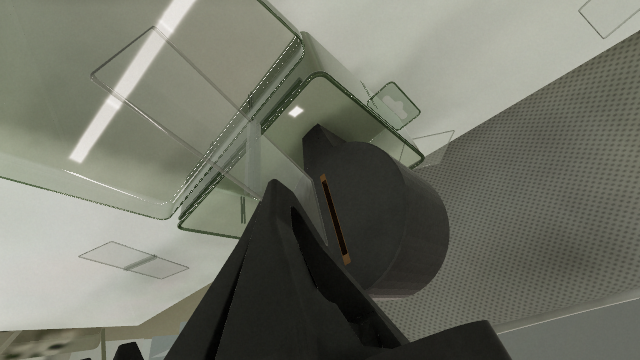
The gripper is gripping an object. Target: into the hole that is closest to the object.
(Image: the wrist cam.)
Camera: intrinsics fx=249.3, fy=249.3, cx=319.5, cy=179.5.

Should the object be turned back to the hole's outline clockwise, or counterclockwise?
clockwise

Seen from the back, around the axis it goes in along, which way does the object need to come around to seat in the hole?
Clockwise

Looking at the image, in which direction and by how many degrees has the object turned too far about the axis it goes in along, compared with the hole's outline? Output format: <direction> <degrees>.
counterclockwise 4

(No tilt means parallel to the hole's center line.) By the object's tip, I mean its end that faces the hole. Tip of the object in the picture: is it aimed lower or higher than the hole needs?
lower

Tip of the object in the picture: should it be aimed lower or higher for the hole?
higher

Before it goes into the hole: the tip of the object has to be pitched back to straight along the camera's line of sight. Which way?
Toward the lens

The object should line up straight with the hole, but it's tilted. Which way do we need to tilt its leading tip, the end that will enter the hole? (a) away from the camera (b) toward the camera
b

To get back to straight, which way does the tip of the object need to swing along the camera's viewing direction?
Toward the camera
